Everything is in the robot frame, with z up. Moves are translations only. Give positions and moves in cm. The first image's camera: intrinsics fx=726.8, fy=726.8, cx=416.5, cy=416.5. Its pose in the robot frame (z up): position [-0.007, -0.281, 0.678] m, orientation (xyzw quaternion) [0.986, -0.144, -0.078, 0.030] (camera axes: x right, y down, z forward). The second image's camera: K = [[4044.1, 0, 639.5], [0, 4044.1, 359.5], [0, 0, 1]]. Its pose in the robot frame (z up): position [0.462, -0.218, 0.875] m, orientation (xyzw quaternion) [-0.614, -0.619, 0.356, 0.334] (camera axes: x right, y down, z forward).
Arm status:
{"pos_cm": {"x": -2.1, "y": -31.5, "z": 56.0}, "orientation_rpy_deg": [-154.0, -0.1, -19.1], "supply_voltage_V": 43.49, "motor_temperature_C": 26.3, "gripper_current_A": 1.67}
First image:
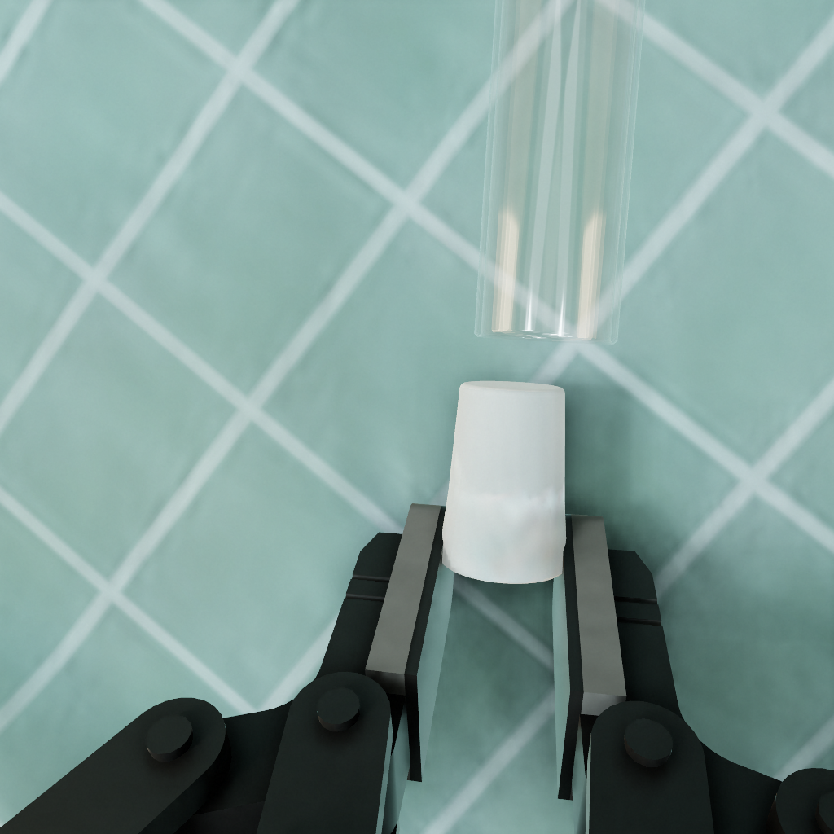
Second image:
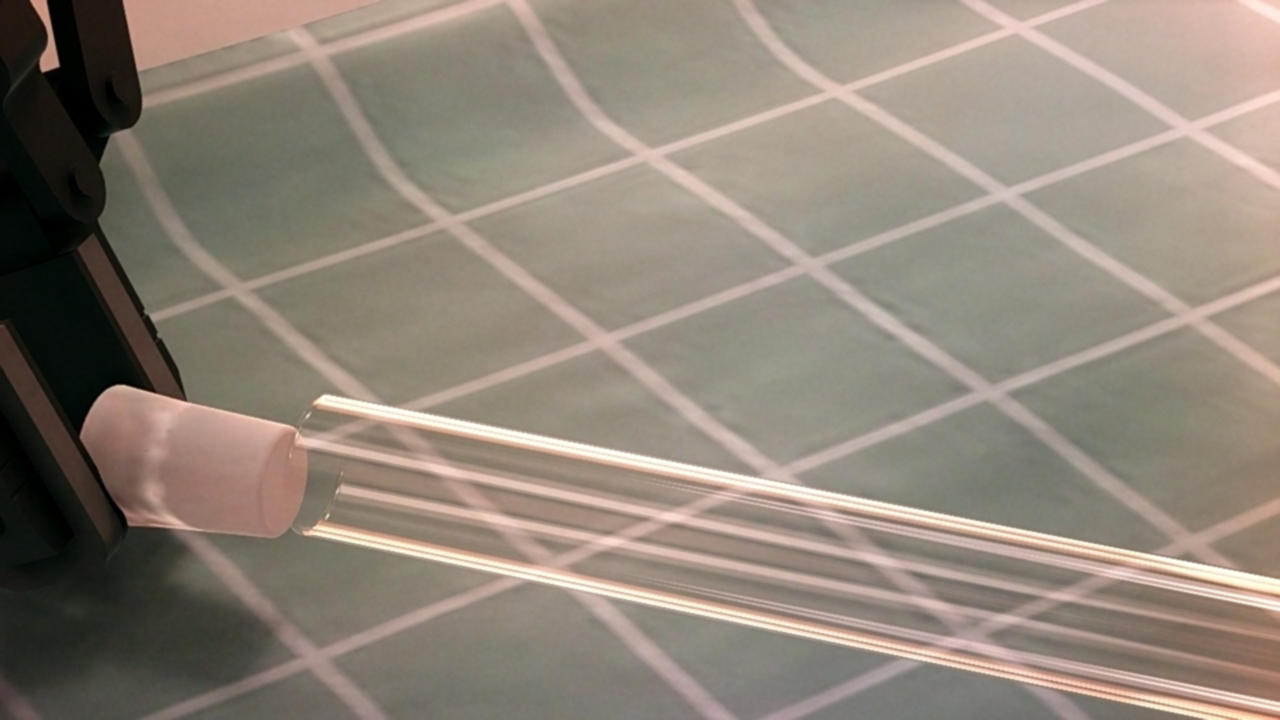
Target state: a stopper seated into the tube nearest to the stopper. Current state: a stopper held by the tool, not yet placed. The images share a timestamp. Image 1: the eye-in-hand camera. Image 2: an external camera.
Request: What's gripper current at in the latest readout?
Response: 1.67 A

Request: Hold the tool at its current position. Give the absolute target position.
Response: {"x": -2.1, "y": -31.5, "z": 56.0}
